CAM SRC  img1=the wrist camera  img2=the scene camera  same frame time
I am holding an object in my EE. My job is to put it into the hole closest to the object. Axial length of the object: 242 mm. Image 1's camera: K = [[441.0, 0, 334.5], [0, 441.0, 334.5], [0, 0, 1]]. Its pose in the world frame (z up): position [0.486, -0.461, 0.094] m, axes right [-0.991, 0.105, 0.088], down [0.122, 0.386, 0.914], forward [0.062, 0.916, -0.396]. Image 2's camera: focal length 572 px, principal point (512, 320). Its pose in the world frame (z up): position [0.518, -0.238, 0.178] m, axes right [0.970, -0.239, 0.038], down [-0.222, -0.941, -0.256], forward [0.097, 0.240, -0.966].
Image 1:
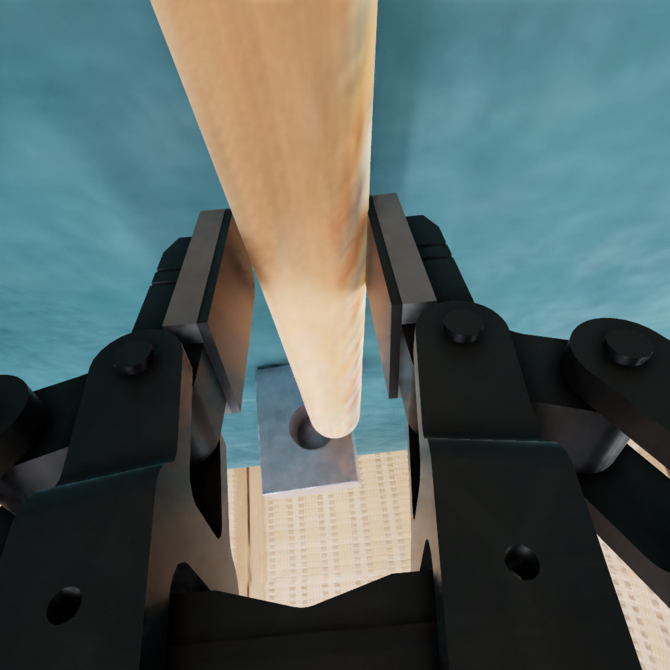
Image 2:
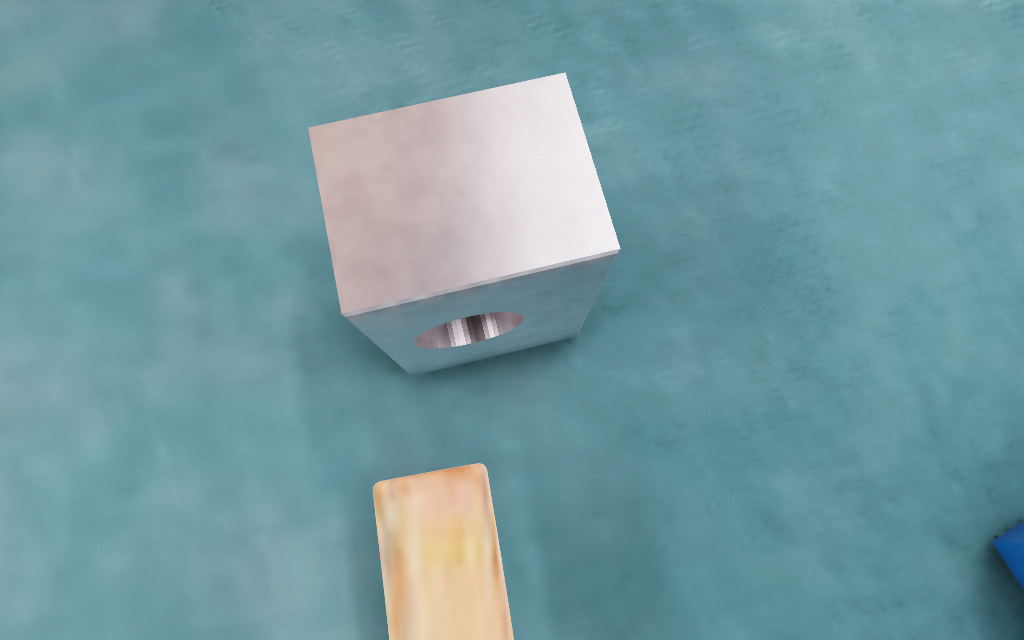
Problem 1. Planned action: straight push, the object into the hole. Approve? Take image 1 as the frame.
Not yet. Tilt the object's tail end 4° to the left, pivoting on its leading end. Shift the object 1.65 cm to the left. Then guide it straight in.
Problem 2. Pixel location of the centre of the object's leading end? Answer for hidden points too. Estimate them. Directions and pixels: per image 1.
(334, 413)
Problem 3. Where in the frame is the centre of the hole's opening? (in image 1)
(312, 425)
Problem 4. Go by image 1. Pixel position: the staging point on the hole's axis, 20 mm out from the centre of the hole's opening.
(306, 418)
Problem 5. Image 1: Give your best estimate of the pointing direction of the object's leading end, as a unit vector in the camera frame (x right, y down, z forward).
[0.04, 0.41, 0.91]
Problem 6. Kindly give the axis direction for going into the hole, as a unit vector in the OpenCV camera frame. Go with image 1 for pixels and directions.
[0.10, 0.39, 0.92]
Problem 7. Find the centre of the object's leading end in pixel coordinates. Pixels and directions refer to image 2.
(429, 472)
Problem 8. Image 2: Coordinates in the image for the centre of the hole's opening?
(470, 331)
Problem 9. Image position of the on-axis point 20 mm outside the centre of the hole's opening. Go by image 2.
(488, 409)
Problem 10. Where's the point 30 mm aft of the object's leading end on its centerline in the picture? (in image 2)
(449, 611)
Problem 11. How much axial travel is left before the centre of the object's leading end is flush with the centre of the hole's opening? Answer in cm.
3.08 cm
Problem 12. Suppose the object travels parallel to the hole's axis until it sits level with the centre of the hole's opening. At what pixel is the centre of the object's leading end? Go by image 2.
(403, 344)
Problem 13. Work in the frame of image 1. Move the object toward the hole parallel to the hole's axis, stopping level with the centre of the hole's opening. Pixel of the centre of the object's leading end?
(340, 425)
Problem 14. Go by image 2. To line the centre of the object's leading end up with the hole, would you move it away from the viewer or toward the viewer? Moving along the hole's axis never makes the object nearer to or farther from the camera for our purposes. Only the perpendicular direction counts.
away
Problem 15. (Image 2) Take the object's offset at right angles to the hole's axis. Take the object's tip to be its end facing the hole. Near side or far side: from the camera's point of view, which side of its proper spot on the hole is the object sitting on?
Near side
